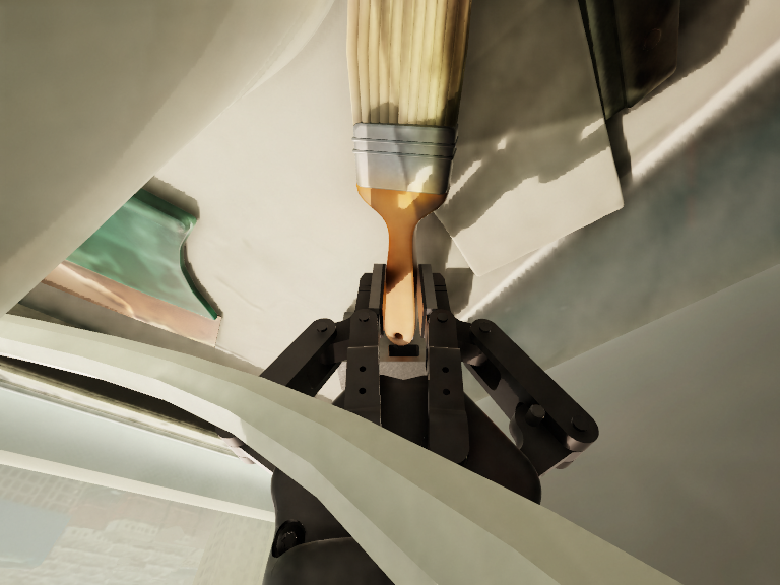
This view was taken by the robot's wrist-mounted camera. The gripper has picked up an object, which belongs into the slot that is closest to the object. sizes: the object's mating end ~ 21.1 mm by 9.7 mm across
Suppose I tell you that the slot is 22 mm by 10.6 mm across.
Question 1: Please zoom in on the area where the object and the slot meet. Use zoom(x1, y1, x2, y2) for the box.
zoom(320, 230, 480, 390)
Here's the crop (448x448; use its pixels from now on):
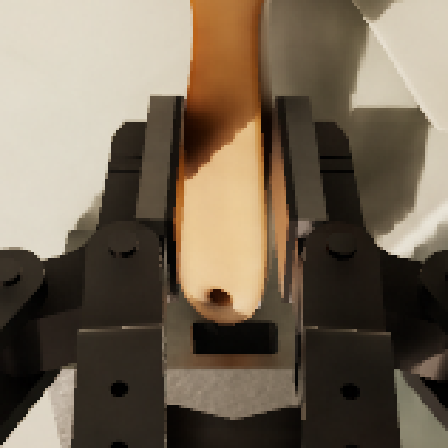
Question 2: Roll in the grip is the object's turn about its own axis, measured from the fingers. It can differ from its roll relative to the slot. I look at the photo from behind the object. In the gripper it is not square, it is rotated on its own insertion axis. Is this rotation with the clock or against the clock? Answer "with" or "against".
with
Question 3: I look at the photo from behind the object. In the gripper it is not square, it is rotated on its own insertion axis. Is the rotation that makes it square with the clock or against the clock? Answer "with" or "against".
against
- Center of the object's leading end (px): (225, 311)
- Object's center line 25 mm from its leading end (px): (225, 246)
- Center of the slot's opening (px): (233, 338)
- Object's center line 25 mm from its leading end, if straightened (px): (225, 243)
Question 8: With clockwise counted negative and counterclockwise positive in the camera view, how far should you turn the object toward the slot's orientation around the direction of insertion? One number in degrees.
+15°
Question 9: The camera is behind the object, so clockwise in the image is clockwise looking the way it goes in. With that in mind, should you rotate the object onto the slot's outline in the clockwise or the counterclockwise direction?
Rotate it in the counterclockwise direction.
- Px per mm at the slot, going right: 4.0
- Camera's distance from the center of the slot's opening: 22.2 cm
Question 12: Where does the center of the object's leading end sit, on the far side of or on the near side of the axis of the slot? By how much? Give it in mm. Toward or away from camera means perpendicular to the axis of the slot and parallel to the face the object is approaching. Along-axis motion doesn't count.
7.5 mm to the far side
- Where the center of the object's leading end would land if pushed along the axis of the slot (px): (224, 314)
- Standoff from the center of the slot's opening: 1.1 mm
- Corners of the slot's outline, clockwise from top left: (190, 321), (276, 321), (279, 355), (189, 355)
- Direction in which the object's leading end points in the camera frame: [0.02, 0.72, 0.69]
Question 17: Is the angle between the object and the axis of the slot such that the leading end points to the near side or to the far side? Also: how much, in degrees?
3° to the far side
